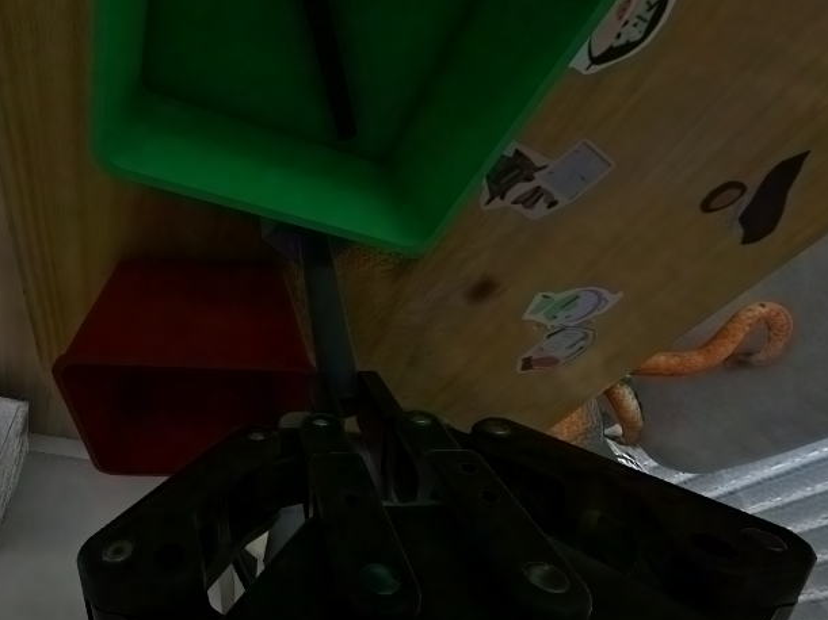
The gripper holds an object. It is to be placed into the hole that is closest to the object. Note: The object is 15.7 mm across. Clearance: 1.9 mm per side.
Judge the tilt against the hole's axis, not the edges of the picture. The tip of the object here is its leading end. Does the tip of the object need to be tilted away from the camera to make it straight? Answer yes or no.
yes

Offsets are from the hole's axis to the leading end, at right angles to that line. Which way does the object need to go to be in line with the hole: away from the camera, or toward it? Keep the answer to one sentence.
It needs to go away from the camera.

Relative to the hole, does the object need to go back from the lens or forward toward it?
Back from the lens, 4.2 mm.

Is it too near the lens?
Yes

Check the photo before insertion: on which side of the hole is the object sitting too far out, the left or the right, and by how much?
The right, 2.8 mm
